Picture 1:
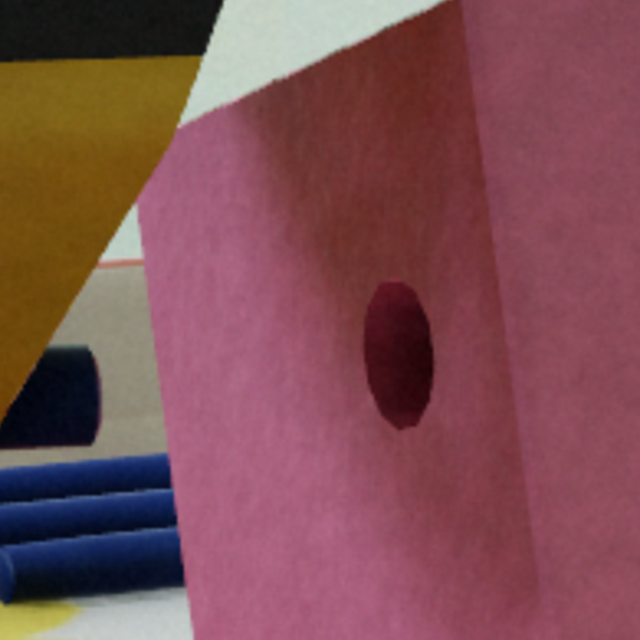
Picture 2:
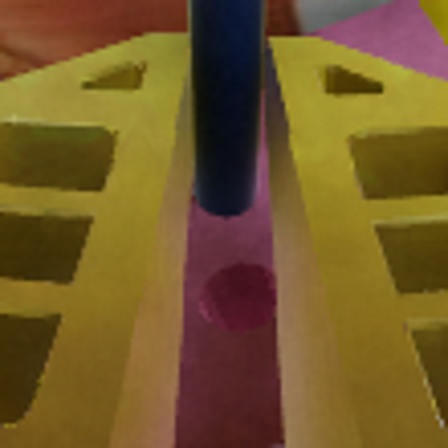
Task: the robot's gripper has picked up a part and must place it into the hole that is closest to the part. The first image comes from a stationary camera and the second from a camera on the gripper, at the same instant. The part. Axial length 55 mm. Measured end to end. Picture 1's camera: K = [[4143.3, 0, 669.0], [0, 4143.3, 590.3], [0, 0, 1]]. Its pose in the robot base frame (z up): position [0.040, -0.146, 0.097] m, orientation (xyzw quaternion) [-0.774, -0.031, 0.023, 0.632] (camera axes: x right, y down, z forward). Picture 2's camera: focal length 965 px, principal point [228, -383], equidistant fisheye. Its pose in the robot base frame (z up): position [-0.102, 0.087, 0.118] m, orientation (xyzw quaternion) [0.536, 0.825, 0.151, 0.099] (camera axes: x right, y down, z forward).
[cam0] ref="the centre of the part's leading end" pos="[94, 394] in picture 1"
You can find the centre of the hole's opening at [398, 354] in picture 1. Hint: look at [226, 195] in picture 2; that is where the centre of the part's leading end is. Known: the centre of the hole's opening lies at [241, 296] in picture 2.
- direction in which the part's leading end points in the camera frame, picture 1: [0.94, -0.06, 0.33]
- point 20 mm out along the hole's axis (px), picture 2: [205, 215]
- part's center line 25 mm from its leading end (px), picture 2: [226, 45]
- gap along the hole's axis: 21.5 mm
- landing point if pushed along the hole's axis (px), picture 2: [261, 284]
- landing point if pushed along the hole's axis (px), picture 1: [380, 371]
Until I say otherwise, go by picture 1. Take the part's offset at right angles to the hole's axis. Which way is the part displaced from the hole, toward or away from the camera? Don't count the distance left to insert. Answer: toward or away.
away
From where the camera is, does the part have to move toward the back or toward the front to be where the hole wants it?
front
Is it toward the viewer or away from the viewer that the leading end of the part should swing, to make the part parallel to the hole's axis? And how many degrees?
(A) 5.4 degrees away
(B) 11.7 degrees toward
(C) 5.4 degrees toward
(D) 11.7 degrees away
D
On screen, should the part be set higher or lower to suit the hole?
higher
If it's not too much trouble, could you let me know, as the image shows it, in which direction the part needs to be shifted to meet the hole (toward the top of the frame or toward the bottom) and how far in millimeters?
Toward the top of the frame, 1.1 mm
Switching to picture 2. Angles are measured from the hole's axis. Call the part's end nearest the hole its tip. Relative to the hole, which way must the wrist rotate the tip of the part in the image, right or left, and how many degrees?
Right, 11.2 degrees
